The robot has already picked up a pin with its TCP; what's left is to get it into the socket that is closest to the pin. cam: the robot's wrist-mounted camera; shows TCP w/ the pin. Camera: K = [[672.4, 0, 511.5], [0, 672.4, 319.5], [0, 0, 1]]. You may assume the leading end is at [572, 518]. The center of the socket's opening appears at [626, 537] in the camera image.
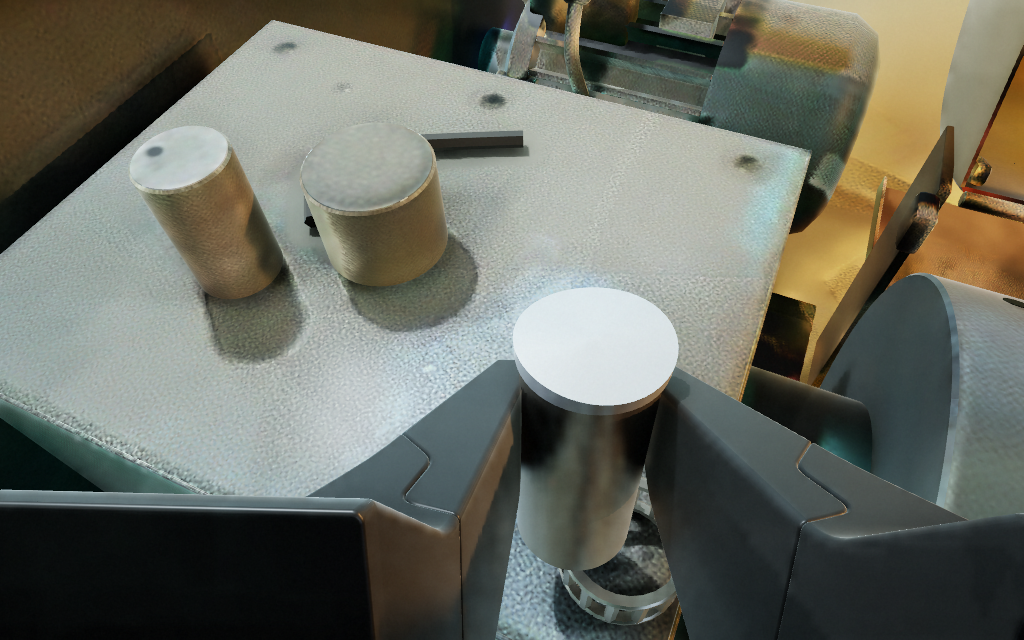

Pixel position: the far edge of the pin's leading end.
[584, 473]
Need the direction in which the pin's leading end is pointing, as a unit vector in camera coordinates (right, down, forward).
[0.00, 0.72, 0.69]
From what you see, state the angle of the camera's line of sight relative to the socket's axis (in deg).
19.1°
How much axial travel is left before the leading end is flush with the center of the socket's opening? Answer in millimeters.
5 mm
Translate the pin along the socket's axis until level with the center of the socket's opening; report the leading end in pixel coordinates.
[571, 527]
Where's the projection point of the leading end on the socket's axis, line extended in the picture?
[629, 528]
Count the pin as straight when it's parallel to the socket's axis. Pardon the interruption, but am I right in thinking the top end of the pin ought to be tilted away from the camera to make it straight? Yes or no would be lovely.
No
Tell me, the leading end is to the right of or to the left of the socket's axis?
left
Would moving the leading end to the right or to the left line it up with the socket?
right
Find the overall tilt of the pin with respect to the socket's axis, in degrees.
10.9°
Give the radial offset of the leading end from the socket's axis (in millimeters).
10 mm
